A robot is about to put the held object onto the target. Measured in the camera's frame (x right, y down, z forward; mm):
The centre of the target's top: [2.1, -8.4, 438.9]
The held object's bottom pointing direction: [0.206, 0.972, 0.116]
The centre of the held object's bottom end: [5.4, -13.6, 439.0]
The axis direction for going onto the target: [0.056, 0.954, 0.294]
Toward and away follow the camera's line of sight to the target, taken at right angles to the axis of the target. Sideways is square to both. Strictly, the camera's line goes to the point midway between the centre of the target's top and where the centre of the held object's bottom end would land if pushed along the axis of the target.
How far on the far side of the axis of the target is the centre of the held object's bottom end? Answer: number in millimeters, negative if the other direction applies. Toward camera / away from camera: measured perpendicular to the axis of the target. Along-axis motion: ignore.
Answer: +1.6
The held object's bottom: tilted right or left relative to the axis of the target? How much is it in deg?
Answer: 9° right
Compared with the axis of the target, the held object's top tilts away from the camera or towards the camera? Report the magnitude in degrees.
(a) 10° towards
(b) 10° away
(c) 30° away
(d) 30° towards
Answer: b
